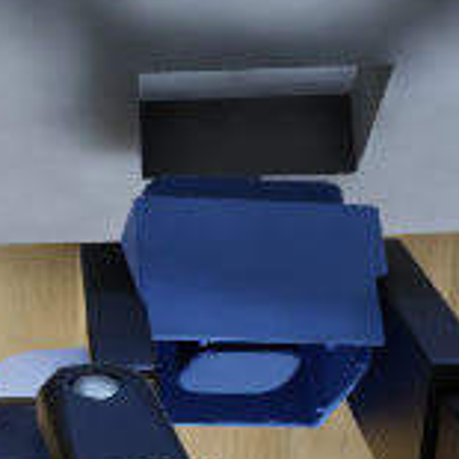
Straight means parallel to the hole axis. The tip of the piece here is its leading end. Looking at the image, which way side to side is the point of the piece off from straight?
Left
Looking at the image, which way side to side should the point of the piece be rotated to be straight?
Right
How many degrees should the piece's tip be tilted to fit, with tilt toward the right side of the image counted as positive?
2°
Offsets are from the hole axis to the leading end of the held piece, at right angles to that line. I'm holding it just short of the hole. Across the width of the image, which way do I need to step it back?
To the right.
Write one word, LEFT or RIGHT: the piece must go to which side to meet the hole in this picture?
RIGHT
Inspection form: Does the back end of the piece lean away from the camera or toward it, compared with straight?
The back end leans 6° toward the camera.
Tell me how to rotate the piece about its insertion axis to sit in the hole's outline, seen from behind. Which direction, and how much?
Counterclockwise, 11 degrees
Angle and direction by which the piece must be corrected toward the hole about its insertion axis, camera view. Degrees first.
11° counterclockwise
